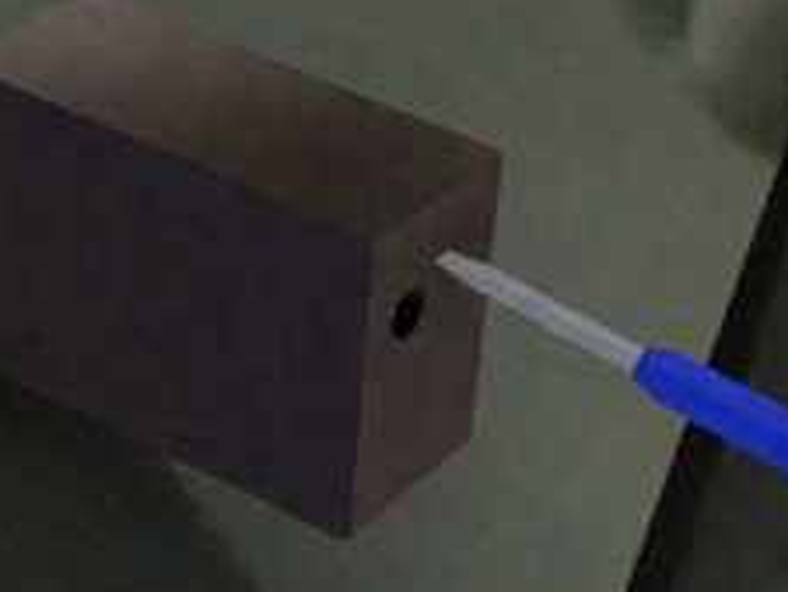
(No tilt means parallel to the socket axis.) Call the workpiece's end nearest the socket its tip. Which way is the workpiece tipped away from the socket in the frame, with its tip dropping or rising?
rising
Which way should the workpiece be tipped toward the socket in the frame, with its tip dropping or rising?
dropping
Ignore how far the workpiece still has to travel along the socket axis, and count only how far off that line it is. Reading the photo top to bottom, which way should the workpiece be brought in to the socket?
Toward the bottom
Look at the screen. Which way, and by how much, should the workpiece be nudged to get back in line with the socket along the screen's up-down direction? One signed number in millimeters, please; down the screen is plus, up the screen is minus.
+7.7 mm
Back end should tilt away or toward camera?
toward
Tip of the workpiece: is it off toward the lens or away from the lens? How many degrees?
Toward the lens, 4°
